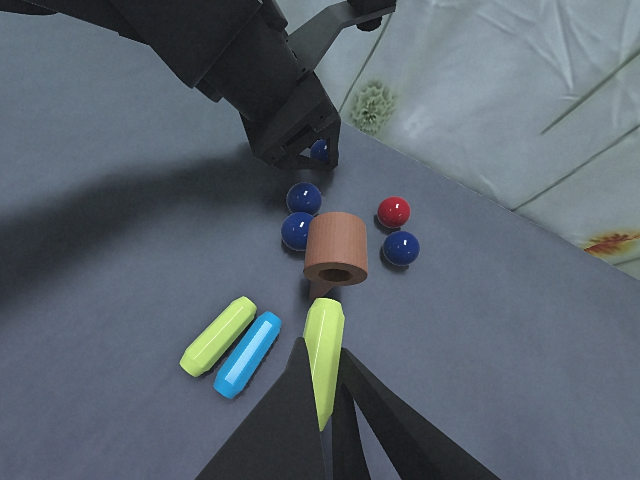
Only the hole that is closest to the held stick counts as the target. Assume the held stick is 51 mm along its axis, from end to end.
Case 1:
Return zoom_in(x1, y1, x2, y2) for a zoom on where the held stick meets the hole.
zoom_in(240, 200, 450, 410)
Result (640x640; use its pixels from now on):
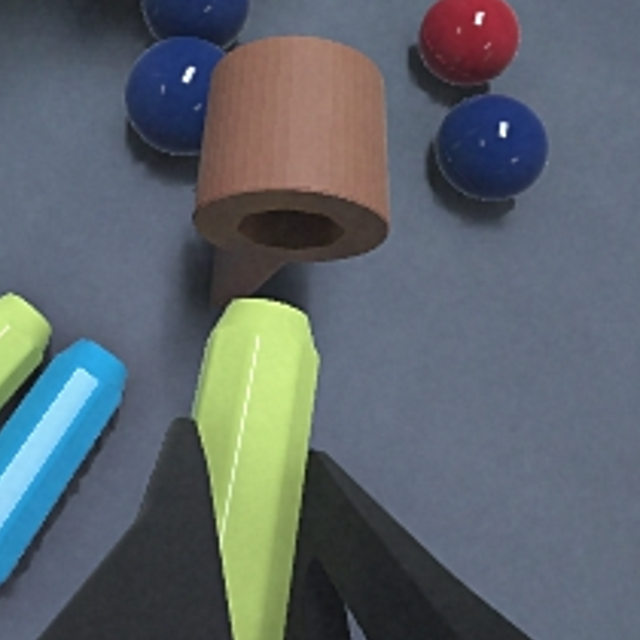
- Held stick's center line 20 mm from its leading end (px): (247, 434)
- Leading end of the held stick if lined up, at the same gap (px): (286, 315)
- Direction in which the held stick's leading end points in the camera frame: [0.19, -0.84, 0.50]
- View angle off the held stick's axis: 76 degrees
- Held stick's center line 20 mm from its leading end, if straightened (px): (261, 437)
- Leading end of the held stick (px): (269, 310)
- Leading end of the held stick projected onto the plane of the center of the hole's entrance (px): (274, 224)
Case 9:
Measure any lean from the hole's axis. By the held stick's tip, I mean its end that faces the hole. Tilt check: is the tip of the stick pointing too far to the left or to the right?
right
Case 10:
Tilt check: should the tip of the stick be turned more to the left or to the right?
left
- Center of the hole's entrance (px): (290, 230)
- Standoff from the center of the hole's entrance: 16 mm
